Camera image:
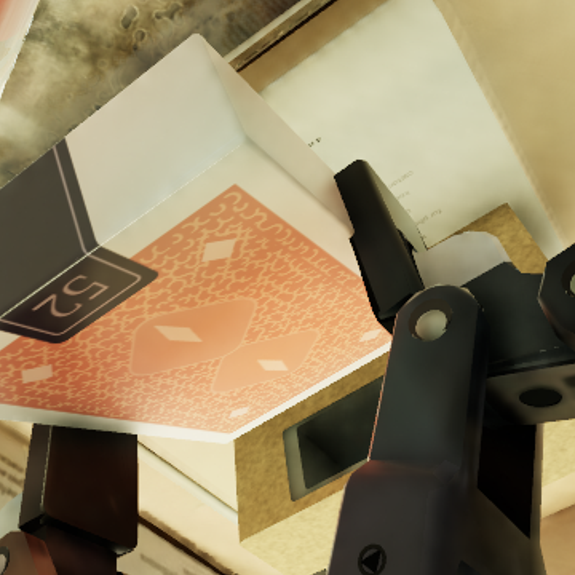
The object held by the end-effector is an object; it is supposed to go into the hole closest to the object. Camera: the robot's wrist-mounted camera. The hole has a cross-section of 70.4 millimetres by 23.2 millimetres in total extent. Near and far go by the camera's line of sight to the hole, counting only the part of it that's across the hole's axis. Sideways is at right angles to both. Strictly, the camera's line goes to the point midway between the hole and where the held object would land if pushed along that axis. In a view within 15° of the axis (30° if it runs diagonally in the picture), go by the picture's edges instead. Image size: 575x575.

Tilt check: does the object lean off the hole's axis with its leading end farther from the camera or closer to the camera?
Farther

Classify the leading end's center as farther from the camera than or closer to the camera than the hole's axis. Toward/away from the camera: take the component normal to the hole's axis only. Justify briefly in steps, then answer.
Leading end at (317, 352), hole at (403, 402)
Gap along the axis ≈ 35.1 mm
Pushed straight in, it lands at (386, 423)
Its miss has a component of 3.5 px closer to the camera
Scale that way ≈ 2.66 px/mm
Offset = 3.5 / 2.66 = 1.3 mm
So: Closer

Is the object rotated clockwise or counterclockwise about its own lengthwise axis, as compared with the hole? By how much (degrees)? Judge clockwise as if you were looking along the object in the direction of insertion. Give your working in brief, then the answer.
Across its leading end, its midline runs from (214, 412) to (432, 285)
Matched to the hole, that would run from (214, 413) to (431, 284)
So it's rolled about 0°
So: 0°
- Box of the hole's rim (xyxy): [296, 313, 534, 490]
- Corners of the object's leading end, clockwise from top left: (203, 382), (414, 253), (450, 317), (225, 445)
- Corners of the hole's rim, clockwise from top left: (296, 427), (502, 313), (534, 371), (305, 490)
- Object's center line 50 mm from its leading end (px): (202, 304)
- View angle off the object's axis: 27°
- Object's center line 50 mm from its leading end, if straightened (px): (185, 216)
